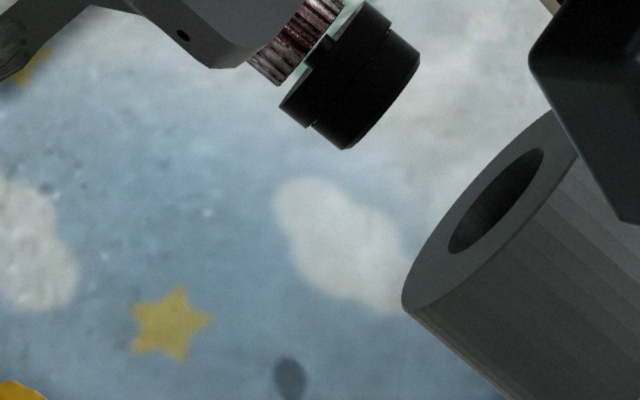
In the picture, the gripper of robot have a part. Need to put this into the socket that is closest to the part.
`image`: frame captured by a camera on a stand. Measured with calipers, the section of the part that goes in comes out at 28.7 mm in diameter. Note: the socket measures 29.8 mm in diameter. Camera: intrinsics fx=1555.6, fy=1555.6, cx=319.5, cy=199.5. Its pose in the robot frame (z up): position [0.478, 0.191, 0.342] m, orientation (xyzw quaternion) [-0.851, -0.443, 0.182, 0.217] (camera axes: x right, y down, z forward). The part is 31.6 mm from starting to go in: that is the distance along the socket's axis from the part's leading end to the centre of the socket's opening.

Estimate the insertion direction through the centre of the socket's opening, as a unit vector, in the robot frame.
[0.77, 0.32, -0.55]
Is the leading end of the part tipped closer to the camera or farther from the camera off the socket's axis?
closer
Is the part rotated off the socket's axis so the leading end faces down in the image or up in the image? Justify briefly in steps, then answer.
Leading end at [384, 105]
20 mm back along its center line: [310, 44]
If it were straight, that would be at [312, 42]
The difference has a component of 3.2 px down in the image
At about 4.81 px/mm, that's 3.2 / 4.81 = 0.7 mm
Its rear end leans asin(0.7 / 20) = 2° that way, so its leading end points up in the image
=> up
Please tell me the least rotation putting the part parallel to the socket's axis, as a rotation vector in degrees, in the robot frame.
[-2, 3, 0]
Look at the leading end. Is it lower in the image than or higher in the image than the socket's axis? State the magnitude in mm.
0.3 mm lower
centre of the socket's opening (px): [495, 200]
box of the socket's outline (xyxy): [447, 147, 543, 254]
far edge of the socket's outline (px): [483, 190]
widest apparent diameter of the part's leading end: 126 px
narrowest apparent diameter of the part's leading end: 12 px
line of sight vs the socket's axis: 77 deg
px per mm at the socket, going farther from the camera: 1.1
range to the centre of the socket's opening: 33.4 cm
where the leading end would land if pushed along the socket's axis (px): [494, 201]
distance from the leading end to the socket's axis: 0.5 mm
